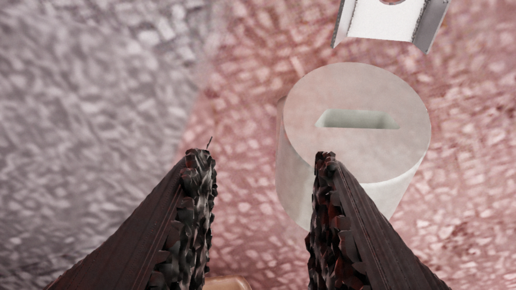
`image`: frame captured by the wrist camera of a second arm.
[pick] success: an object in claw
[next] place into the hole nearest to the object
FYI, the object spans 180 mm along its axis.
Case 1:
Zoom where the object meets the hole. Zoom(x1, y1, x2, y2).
zoom(290, 20, 460, 190)
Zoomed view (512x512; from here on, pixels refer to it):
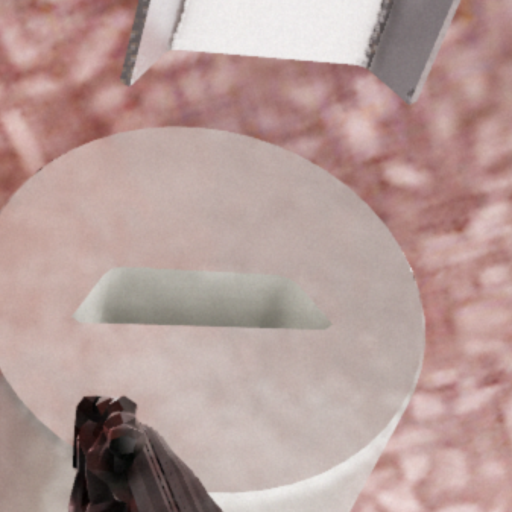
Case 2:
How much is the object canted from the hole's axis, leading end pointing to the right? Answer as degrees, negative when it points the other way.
-1
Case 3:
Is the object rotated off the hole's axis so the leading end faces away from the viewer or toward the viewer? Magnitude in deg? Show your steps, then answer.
If it were straight, the object would be seen about 44° from end-on
It's seen about 50° from end-on
Its back end leans 50 - 44 = 6° away from the viewer, so its leading end points toward the viewer
Answer: Toward, 6°
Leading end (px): [265, 71]
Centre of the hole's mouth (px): [200, 297]
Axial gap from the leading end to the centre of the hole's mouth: 29.4 mm
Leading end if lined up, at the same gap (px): [270, 68]
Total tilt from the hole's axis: 6°
